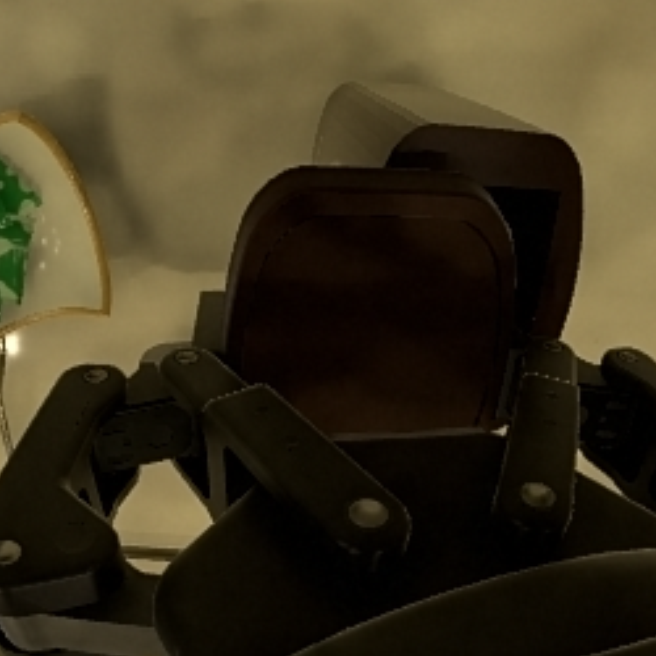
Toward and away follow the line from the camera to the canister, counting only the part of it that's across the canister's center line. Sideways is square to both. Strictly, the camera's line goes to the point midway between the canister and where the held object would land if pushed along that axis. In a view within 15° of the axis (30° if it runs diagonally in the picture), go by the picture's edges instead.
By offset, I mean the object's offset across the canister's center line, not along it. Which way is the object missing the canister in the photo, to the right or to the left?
It's missing it to the left.
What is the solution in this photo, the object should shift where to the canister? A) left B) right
B
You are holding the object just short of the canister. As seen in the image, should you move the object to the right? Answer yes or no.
Yes
